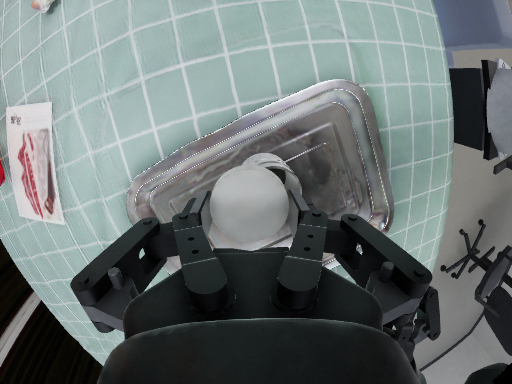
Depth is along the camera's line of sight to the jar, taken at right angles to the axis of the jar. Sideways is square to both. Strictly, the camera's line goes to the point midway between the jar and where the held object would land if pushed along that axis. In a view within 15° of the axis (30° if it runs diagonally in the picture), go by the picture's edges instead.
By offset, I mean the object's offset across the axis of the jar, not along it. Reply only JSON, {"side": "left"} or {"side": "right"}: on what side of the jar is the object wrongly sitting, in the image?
{"side": "left"}
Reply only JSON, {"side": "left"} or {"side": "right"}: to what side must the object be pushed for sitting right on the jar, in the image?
{"side": "right"}
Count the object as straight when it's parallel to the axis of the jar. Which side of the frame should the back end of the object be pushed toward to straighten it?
Right
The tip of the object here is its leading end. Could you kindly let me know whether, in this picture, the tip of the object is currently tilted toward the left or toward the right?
The tip is tilted toward the right.
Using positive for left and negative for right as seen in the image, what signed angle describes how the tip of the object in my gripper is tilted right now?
-5°
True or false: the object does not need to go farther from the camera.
False
